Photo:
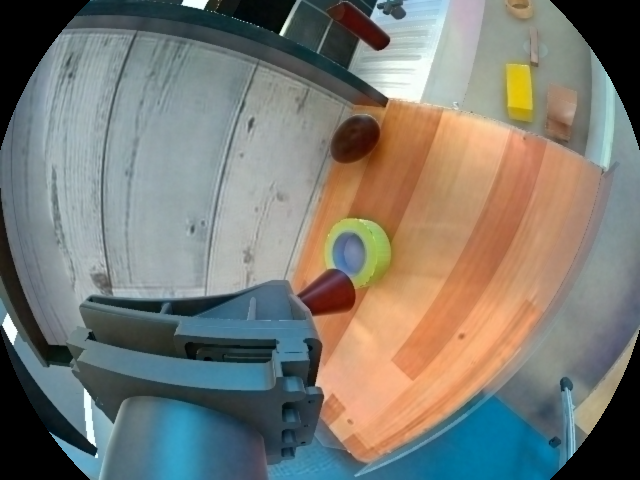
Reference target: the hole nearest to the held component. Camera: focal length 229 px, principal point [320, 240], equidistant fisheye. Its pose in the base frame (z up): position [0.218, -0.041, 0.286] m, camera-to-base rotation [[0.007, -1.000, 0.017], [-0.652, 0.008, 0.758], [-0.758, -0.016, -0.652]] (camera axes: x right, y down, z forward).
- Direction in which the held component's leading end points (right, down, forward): [0.69, -0.12, 0.71]
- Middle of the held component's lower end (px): [337, 291]
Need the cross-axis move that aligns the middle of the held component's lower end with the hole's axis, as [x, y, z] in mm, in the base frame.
[29.7, 9.2, 0.0]
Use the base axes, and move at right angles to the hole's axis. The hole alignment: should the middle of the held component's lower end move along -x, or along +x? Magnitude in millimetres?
+x, 29.7 mm
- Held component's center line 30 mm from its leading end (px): [310, 302]
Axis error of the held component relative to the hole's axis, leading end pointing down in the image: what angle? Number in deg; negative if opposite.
-8.5
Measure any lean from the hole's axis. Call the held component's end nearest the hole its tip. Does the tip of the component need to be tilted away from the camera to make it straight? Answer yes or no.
no
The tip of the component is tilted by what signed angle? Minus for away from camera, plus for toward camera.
-3.4°
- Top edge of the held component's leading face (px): [332, 268]
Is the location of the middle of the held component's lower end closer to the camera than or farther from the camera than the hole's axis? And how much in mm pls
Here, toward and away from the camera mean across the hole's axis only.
Closer, 3.9 mm
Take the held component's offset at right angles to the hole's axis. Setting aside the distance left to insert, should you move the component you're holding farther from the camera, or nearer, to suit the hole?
Farther
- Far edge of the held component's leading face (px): [320, 291]
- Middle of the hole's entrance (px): [347, 253]
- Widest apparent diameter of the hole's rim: 45 px
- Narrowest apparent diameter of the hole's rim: 33 px
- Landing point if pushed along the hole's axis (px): [354, 287]
